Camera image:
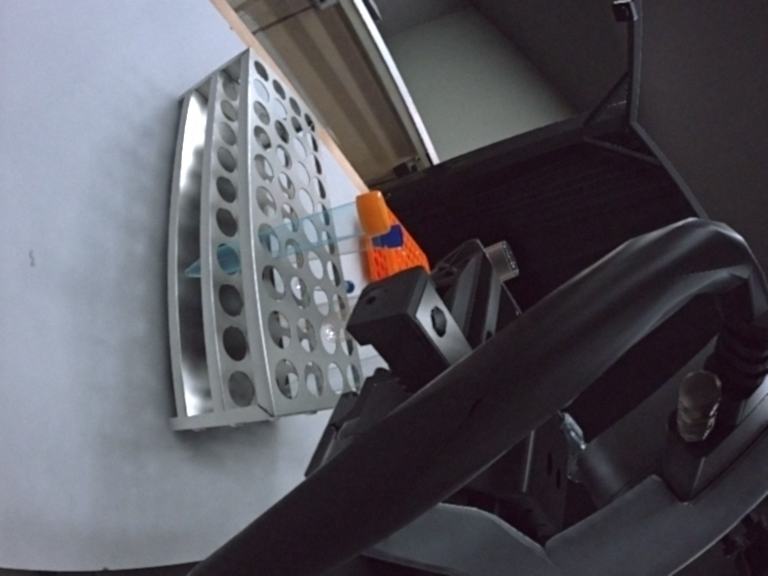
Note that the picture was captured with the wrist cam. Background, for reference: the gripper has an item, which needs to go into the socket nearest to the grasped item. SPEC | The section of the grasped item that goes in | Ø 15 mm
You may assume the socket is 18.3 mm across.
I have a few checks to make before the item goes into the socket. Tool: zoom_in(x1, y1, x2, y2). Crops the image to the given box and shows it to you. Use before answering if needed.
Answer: zoom_in(270, 300, 370, 400)
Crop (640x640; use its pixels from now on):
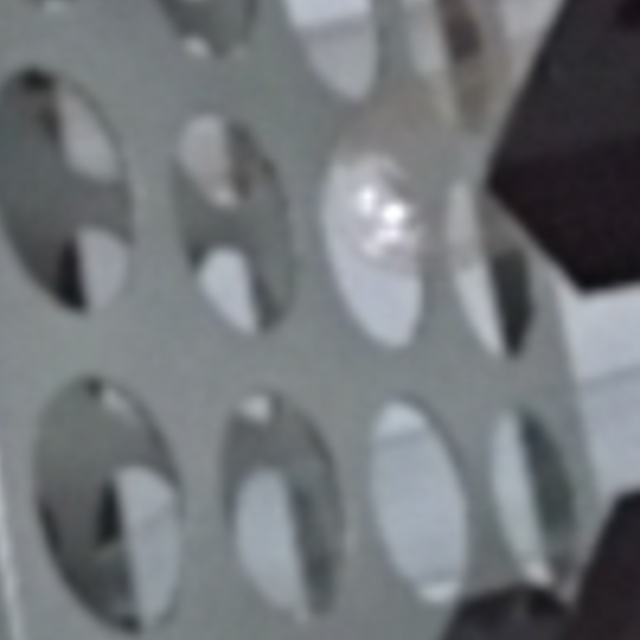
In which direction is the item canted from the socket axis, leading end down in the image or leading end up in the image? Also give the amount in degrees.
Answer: down, 5 degrees
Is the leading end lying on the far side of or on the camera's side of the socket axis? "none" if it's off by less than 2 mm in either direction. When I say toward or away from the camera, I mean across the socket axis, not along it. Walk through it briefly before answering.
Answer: Leading end at (353, 208), socket at (236, 222)
Gap along the axis ≈ 9.3 mm
Pushed straight in, it lands at (257, 235)
Its miss has a component of 17.5 px away from the camera
Scale that way ≈ 6.17 px/mm
Offset = 17.5 / 6.17 = 2.8 mm
Answer: far side
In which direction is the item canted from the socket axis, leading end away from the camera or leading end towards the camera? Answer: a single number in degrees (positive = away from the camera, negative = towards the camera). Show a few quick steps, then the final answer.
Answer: Leading end at (353, 208)
10 mm back along its center line: (447, 171)
If it were straight, that would be at (461, 178)
The difference has a component of 9.4 px towards the camera
At about 5.43 px/mm, that's 9.4 / 5.43 = 1.7 mm
Its rear end leans asin(1.7 / 10) = 10° that way, so its leading end points away from the camera
Answer: 10
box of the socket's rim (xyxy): [170, 113, 297, 332]
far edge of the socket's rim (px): (289, 208)
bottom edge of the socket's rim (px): (267, 331)
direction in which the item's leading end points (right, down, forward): [-0.82, 0.35, 0.45]
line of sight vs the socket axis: 59 degrees
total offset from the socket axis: 3.2 mm
